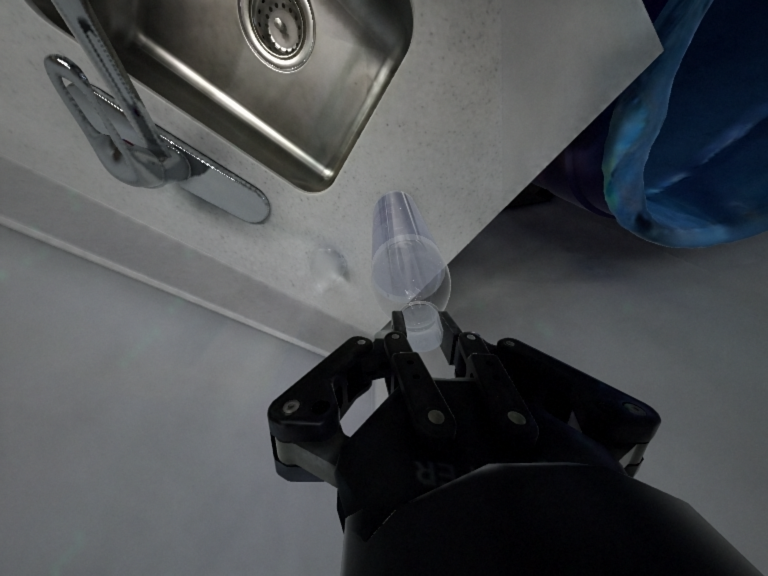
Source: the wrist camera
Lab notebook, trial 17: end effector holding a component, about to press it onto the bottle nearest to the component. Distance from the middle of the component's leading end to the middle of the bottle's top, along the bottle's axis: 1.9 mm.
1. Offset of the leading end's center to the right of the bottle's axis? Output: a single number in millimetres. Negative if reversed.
0.3
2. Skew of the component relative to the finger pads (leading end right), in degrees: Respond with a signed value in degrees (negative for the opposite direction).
0
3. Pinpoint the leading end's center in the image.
(418, 320)
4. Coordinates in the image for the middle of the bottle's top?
(418, 320)
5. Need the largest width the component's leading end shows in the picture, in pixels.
41 px
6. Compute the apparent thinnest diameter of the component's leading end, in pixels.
29 px
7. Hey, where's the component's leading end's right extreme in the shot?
(439, 316)
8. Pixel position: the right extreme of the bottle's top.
(440, 315)
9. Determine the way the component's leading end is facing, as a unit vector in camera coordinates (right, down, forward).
[-0.01, -0.59, 0.81]
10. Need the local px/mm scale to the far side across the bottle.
1.0
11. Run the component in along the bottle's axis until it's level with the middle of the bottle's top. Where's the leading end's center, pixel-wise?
(418, 318)
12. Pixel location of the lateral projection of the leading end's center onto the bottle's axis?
(418, 321)
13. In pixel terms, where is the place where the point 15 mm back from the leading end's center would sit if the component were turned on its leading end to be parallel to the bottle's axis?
(422, 335)
